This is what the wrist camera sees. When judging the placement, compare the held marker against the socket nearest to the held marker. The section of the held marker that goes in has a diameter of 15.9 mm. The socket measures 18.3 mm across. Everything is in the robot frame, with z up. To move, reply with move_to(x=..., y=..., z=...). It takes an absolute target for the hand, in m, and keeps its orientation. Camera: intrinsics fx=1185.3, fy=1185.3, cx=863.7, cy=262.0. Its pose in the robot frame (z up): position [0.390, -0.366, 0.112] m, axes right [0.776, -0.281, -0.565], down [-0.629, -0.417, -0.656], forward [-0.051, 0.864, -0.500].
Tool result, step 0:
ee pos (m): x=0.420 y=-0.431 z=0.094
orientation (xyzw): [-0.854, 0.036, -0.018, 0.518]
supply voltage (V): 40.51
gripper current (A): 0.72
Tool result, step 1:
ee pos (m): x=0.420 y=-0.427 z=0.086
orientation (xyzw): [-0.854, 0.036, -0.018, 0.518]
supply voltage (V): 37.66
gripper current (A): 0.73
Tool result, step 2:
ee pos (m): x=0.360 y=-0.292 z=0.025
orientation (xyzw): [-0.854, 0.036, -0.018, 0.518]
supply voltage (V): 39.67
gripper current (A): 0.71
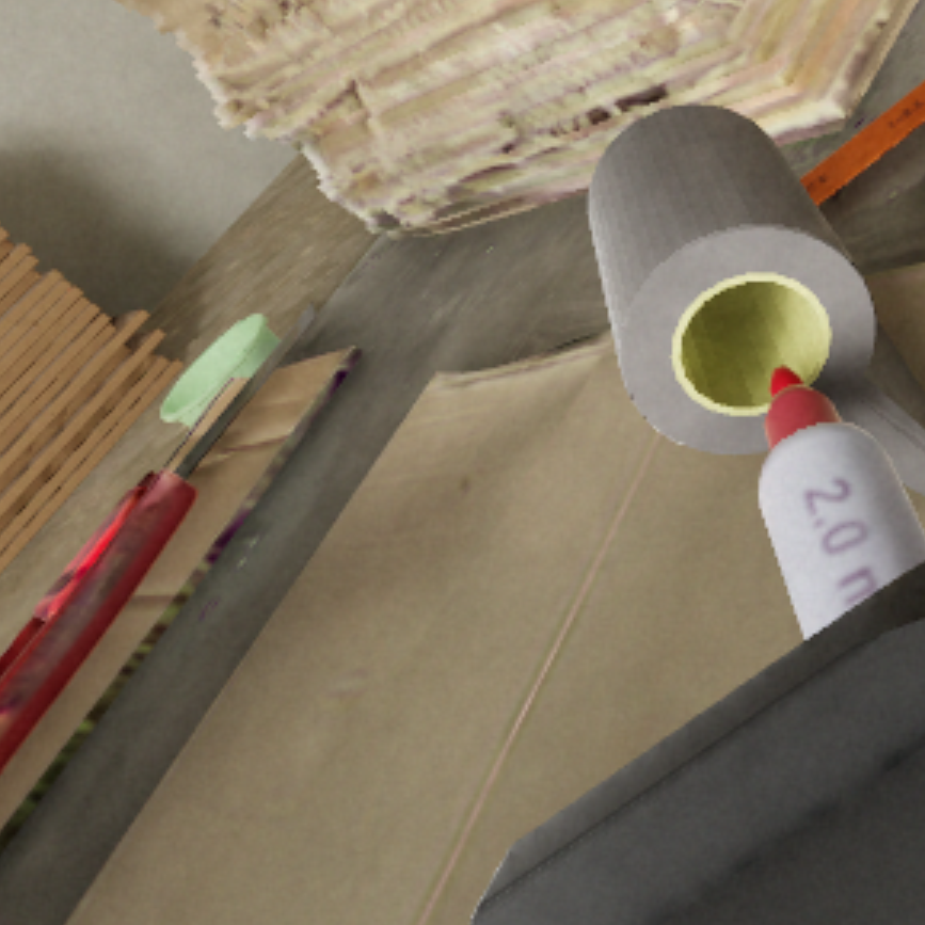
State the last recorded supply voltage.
39.67 V

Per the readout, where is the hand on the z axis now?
0.025 m

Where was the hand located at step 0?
x=0.420 y=-0.431 z=0.094
